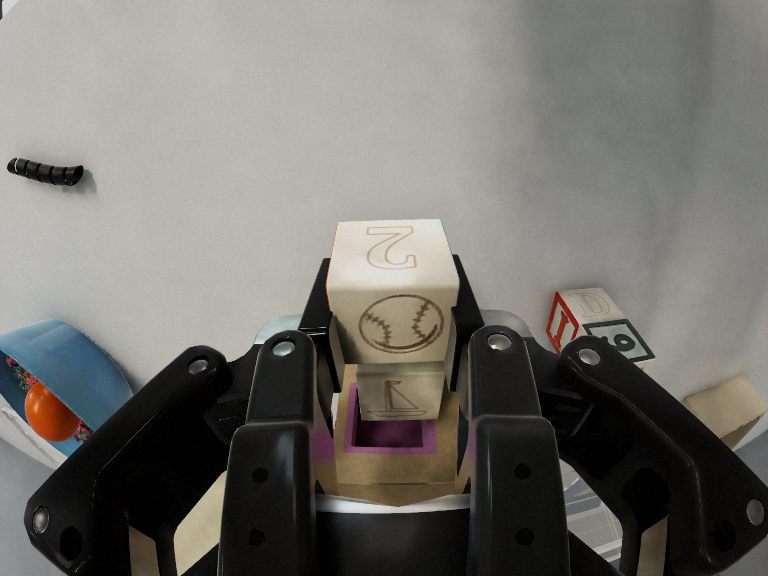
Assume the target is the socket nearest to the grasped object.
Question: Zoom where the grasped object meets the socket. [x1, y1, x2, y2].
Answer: [210, 186, 600, 576]
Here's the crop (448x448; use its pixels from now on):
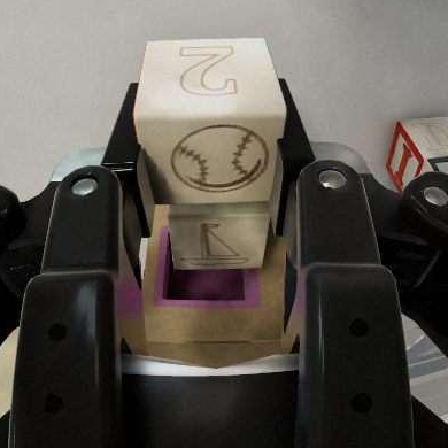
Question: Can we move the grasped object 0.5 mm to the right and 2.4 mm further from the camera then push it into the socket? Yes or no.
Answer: No. Tilt the grasped object's rear end 7 deg further from the camera, pivoting on its leading end. Then make that move, and slide it straight in.
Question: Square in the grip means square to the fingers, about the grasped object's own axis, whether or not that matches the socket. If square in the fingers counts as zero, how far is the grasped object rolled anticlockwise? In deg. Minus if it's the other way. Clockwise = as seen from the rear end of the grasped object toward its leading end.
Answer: 1
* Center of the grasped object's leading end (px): (209, 161)
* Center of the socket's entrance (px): (207, 264)
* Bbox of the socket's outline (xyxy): [161, 232, 251, 300]
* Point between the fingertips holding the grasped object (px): (209, 111)
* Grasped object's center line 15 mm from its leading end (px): (208, 120)
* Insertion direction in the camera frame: [-0.01, 0.83, 0.55]
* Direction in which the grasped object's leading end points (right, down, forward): [0.03, 0.76, 0.65]
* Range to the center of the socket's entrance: 14.5 cm
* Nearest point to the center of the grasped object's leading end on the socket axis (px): (211, 156)
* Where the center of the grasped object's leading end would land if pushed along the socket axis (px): (205, 269)
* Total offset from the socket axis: 2.5 mm
